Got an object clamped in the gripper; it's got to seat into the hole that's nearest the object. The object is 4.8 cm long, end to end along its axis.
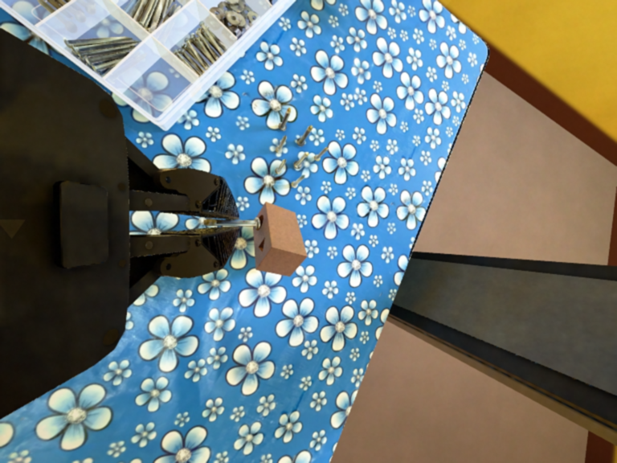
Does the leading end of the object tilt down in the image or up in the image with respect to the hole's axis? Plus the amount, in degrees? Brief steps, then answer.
Leading end at (259, 223)
30 mm back along its center line: (226, 222)
If it were straight, that would be at (227, 213)
The difference has a component of 9.1 px down in the image
At about 1.14 px/mm, that's 9.1 / 1.14 = 8.0 mm
Its back end leans asin(8.0 / 30) = 15° that way, so its leading end points up in the image
Answer: Up, 15 degrees
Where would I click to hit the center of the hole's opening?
(259, 222)
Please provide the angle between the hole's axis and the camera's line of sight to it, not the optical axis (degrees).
71 degrees
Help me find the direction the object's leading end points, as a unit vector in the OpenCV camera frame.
[0.83, 0.00, 0.55]
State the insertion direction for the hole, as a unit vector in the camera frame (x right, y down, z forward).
[0.81, 0.27, 0.52]
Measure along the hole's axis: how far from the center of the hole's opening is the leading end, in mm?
3.0 mm
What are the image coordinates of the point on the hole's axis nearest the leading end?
(256, 221)
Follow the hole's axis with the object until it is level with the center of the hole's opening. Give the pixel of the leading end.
(262, 224)
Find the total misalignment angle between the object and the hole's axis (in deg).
16 degrees
